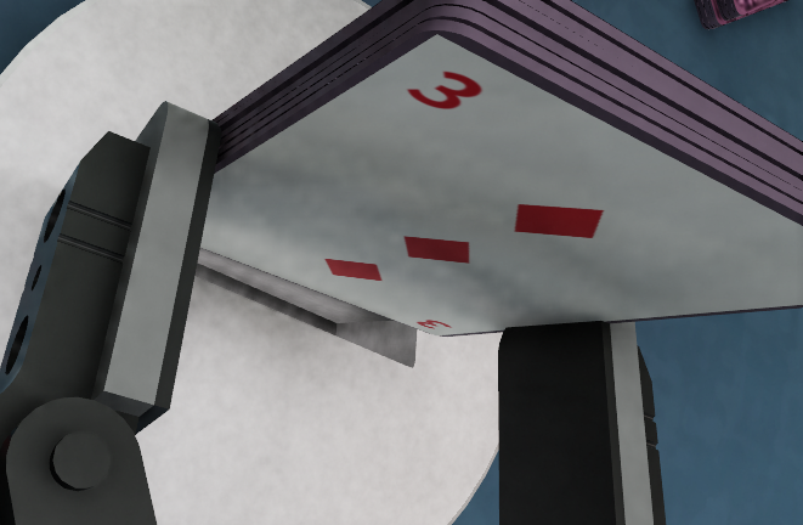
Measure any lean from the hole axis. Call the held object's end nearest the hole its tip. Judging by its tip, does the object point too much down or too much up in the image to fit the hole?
down
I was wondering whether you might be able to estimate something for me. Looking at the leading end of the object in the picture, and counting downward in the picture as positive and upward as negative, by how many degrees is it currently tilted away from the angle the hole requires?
+2.2°
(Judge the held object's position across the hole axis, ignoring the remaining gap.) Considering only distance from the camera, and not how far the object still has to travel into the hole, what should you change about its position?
Move it farther from the camera
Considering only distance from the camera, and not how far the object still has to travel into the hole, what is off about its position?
It is too close to the camera
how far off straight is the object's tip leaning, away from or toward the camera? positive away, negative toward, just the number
+3.9°
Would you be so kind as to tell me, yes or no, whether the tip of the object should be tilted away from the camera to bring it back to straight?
No
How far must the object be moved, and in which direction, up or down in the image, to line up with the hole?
3.4 mm down
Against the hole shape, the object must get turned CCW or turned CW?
CW
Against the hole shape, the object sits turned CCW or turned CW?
CCW
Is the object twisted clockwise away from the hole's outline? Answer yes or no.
No
